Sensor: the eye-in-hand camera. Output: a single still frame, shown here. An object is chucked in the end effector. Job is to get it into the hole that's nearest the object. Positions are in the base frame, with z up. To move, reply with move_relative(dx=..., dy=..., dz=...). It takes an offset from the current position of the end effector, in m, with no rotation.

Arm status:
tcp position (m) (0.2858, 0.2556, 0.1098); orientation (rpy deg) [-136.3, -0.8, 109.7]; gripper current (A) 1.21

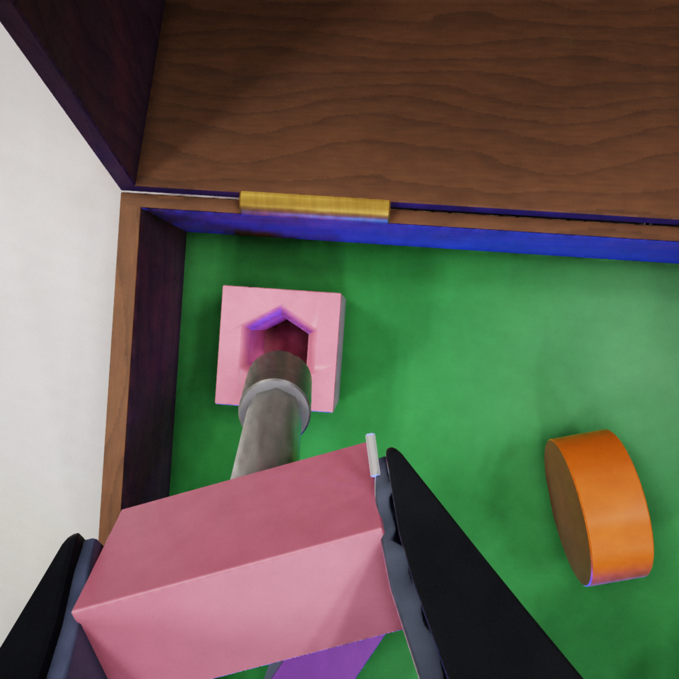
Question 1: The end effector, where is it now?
(0.2858, 0.2556, 0.1098)
